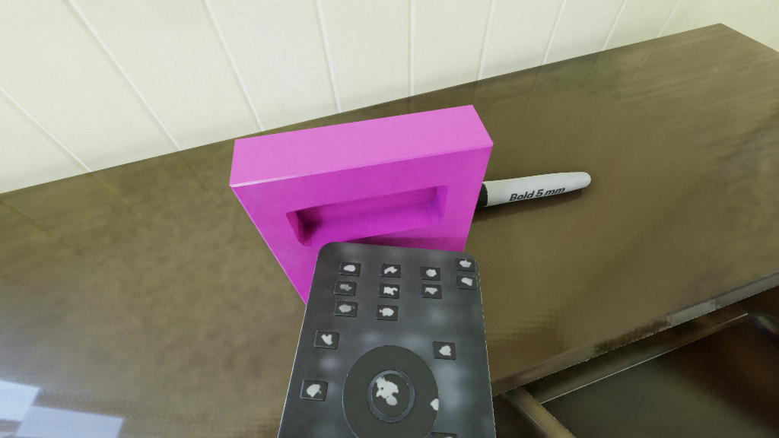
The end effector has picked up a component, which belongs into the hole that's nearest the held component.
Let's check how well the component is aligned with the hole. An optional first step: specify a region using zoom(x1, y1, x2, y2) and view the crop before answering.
zoom(190, 68, 560, 438)
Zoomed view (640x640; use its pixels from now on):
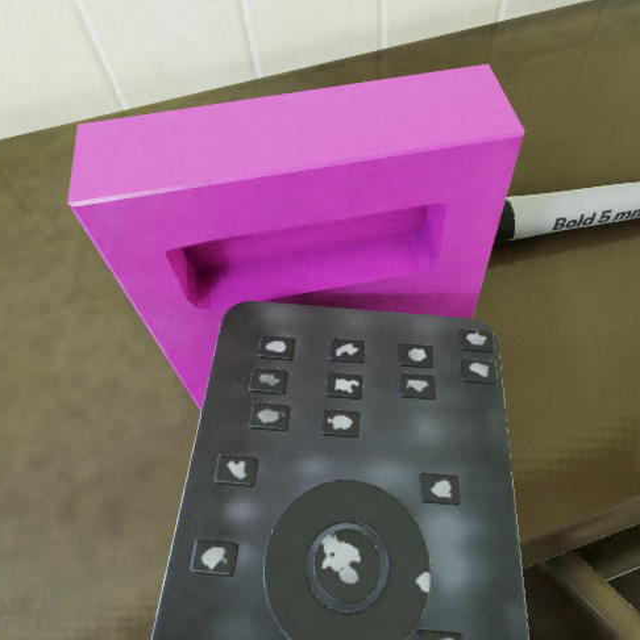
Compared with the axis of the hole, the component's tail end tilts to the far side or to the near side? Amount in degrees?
Near side, 2°
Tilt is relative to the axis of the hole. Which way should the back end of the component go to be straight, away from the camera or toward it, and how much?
Away from the camera, 2 degrees.
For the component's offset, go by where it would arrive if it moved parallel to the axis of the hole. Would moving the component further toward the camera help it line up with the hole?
Yes
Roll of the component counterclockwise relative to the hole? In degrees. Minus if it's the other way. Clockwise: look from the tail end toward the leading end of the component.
-5
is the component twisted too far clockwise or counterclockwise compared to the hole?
clockwise
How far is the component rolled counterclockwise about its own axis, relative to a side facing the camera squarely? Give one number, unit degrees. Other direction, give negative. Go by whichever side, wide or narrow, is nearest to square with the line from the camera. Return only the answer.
-2
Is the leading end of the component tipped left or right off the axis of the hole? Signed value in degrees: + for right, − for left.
14
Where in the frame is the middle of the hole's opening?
(312, 260)
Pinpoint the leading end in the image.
(358, 332)
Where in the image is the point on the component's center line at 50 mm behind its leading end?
(343, 579)
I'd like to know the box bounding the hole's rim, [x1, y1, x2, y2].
[162, 201, 447, 312]
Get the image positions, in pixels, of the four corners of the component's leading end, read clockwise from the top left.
(234, 296), (488, 316), (465, 363), (244, 346)
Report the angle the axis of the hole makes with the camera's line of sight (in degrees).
54°
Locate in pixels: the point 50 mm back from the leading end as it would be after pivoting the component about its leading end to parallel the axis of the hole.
(412, 574)
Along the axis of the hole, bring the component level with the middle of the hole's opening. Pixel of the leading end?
(347, 286)
